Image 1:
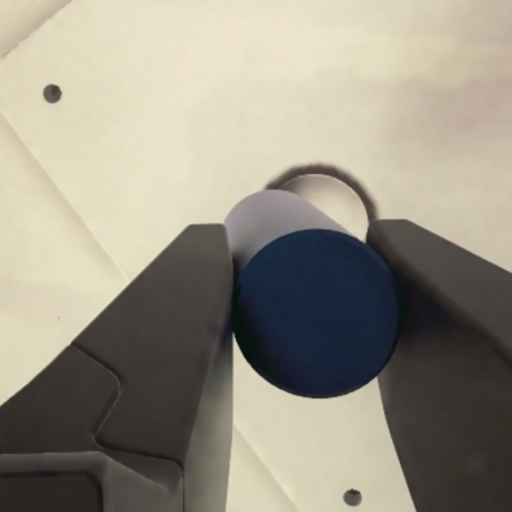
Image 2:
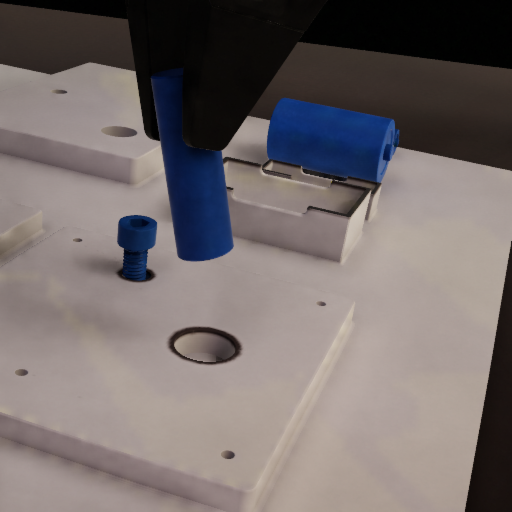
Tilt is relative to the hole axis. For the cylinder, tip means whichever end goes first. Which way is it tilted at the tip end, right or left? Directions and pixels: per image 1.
left
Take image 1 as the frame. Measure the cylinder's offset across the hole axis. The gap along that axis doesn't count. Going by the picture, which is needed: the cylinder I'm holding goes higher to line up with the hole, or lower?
lower
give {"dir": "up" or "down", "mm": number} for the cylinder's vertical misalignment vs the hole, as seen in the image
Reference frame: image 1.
{"dir": "up", "mm": 5.1}
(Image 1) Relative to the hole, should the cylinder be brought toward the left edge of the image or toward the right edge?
It should be brought toward the right edge.
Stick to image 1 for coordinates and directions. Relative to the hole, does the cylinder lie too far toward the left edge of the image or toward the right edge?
It lies too far toward the left edge.
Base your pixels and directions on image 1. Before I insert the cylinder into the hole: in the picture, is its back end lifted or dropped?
Lifted
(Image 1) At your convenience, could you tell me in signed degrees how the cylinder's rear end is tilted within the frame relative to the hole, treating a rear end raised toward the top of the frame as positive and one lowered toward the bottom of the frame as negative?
+8°
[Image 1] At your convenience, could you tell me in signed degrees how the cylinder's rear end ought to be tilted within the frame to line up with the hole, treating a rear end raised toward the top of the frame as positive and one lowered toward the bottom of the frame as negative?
-8°
